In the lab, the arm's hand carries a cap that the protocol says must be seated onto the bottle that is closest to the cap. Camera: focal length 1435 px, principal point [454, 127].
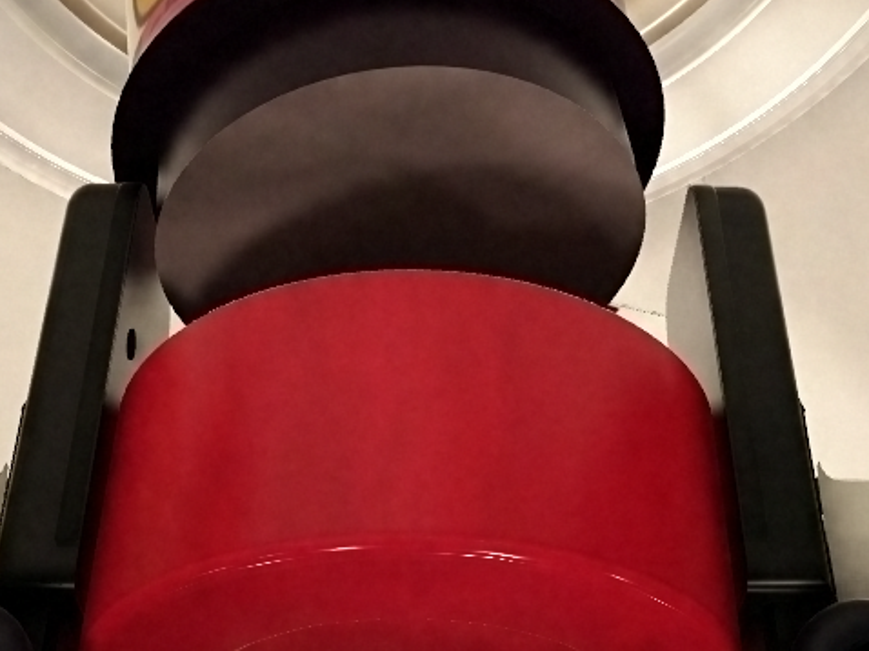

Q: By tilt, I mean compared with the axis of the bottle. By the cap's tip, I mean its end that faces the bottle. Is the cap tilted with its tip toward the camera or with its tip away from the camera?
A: It's tilted 3° with its tip toward the camera.
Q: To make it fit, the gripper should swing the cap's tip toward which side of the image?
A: Left
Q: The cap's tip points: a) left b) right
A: b
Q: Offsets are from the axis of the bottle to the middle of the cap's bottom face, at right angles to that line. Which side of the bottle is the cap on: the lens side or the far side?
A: the far side
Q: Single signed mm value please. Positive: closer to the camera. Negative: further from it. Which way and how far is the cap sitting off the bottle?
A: -10
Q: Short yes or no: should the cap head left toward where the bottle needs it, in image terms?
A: No
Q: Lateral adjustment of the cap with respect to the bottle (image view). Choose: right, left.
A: Right
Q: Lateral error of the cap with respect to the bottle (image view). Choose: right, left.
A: Left
